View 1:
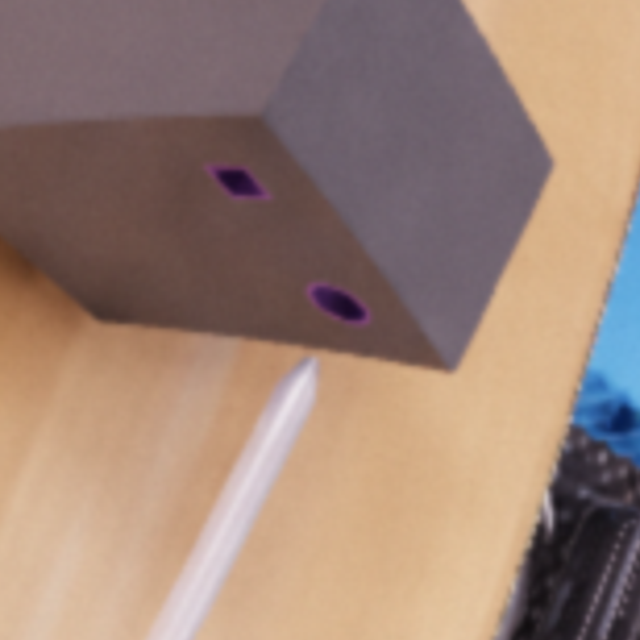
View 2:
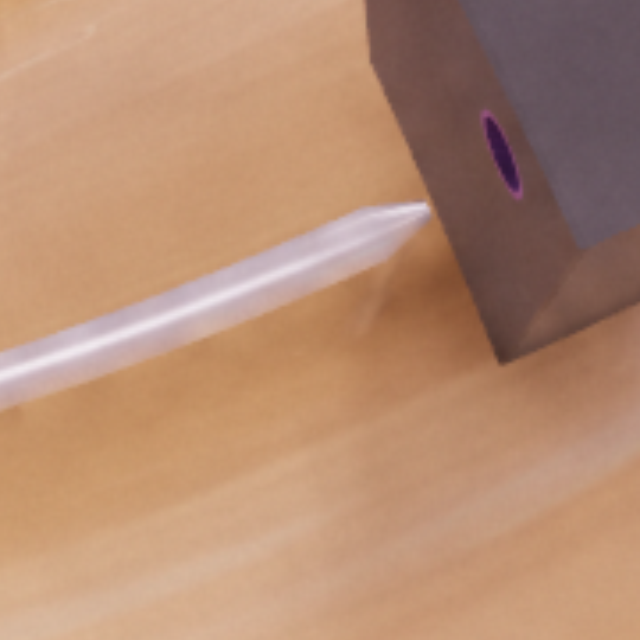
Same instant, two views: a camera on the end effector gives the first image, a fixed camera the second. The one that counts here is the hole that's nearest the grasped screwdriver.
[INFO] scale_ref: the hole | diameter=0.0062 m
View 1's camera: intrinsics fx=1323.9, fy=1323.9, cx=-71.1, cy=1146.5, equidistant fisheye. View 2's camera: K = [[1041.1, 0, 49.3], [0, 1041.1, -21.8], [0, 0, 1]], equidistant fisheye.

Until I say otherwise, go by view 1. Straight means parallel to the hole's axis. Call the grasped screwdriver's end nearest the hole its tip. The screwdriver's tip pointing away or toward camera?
toward

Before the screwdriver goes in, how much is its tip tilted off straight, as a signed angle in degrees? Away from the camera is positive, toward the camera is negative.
-2.2°

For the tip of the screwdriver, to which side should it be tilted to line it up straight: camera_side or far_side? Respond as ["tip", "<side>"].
["tip", "far_side"]

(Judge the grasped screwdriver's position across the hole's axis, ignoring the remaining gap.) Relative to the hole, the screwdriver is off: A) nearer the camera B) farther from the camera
B

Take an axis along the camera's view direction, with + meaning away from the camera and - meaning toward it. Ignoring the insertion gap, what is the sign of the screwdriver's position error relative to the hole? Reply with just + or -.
+

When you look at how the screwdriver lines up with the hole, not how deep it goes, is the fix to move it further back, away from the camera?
No
